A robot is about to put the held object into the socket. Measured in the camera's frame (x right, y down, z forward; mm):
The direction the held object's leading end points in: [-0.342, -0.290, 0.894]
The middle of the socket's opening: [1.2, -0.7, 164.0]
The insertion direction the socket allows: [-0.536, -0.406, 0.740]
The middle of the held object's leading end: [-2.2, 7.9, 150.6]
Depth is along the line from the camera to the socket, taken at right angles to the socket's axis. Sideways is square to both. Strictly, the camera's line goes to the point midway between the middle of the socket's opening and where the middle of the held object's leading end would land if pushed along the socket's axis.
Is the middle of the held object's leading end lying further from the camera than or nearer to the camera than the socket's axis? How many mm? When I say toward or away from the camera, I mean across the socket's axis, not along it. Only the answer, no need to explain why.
Nearer, 6.9 mm
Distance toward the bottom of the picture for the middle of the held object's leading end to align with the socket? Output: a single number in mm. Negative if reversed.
-9.1
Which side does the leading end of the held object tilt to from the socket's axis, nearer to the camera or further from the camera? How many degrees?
Further, 16°
